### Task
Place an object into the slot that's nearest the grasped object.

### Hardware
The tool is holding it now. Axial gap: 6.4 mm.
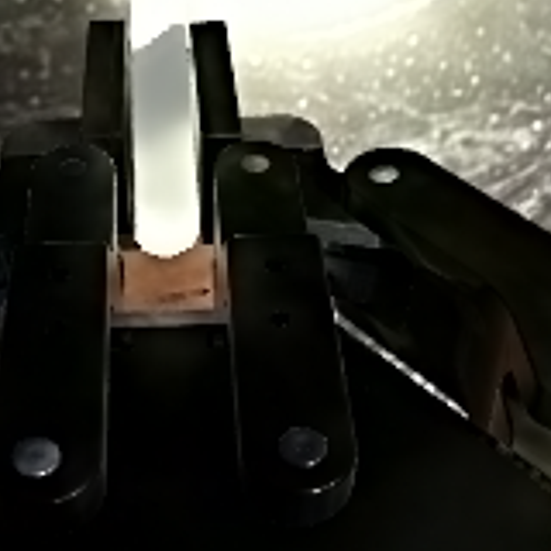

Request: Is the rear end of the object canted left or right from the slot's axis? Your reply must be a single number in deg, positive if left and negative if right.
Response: -0.2

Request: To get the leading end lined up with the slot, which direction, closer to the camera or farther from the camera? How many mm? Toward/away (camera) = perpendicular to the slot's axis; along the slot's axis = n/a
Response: 6.7 mm closer

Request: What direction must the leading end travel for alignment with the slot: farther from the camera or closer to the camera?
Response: closer
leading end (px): (170, 253)
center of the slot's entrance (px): (177, 296)
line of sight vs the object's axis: 45.5°
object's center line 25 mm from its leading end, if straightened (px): (162, 161)
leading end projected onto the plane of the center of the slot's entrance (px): (172, 274)
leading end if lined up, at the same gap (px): (175, 275)
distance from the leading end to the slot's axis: 6.7 mm
